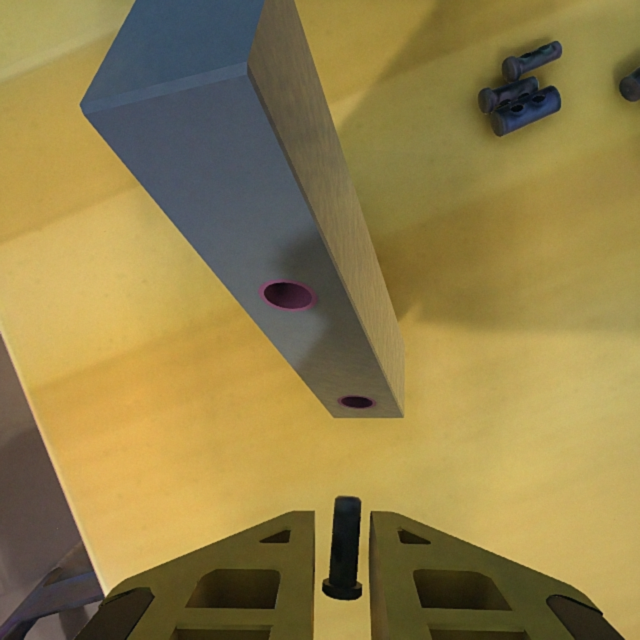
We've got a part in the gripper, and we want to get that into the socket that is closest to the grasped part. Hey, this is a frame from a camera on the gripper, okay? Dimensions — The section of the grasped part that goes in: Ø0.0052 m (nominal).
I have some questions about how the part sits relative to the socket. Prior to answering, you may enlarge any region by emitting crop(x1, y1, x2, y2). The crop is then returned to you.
crop(170, 300, 510, 640)
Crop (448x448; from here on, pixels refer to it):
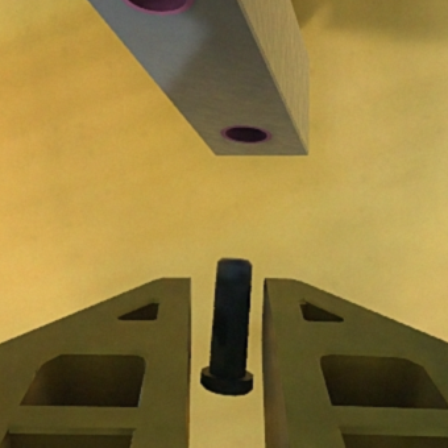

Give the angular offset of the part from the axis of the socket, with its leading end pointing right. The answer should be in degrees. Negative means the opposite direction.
0

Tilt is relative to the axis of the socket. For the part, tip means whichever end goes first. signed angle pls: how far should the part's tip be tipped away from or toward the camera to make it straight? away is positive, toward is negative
+14°

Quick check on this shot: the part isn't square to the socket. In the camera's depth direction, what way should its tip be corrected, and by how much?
Away from the camera, 14°

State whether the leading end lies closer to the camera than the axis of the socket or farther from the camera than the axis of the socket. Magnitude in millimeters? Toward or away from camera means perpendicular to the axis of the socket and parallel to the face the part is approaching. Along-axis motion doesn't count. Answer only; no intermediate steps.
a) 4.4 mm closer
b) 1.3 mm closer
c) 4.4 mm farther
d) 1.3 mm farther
c

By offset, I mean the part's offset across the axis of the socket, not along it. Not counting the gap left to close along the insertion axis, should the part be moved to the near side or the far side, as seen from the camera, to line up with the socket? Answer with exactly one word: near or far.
near

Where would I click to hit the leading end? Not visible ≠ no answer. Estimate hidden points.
(235, 259)

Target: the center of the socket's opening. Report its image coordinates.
(246, 134)

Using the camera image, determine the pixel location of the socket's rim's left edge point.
(225, 133)

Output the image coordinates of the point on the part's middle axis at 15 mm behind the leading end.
(227, 373)

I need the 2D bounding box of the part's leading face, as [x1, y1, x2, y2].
[217, 256, 252, 261]

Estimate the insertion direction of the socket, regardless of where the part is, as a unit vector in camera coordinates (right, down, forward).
[0.10, -0.87, 0.49]

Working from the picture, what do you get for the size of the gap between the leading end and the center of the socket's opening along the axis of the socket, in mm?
17.3 mm

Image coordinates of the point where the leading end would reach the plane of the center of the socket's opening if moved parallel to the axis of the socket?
(242, 144)

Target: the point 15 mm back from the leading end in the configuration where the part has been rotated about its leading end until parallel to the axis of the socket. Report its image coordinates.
(227, 377)
